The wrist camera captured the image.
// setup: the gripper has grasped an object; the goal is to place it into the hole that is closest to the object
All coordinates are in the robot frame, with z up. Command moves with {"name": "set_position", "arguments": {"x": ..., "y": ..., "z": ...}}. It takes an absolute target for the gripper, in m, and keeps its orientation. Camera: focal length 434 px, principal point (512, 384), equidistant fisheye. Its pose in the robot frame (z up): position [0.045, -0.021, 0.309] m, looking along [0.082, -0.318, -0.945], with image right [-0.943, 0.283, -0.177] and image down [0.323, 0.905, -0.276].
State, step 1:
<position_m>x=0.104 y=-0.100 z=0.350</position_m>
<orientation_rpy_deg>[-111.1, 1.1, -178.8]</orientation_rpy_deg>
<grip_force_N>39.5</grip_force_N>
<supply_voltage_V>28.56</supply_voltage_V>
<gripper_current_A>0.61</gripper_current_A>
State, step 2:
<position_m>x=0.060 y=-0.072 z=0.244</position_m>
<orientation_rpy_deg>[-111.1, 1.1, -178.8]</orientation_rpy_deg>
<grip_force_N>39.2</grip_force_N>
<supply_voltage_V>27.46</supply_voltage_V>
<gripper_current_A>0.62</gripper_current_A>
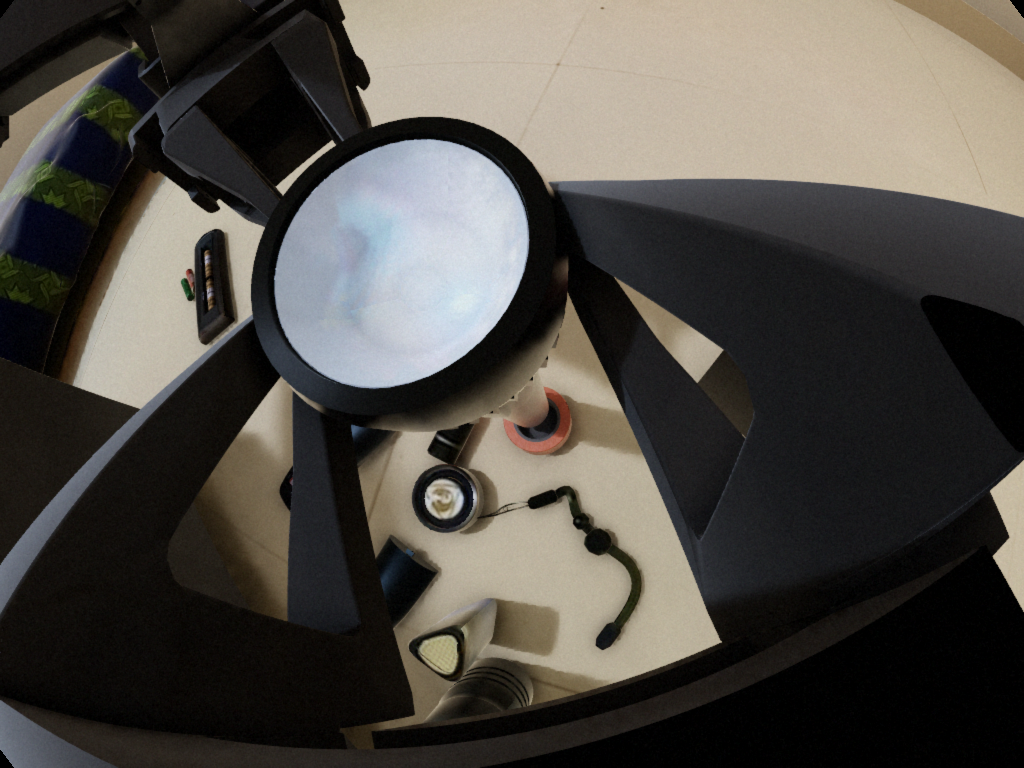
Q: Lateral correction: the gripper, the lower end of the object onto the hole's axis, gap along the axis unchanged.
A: {"name": "set_position", "arguments": {"x": 0.057, "y": -0.064, "z": 0.244}}

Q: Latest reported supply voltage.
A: 27.46 V

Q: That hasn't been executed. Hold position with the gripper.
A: {"name": "set_position", "arguments": {"x": 0.060, "y": -0.072, "z": 0.244}}
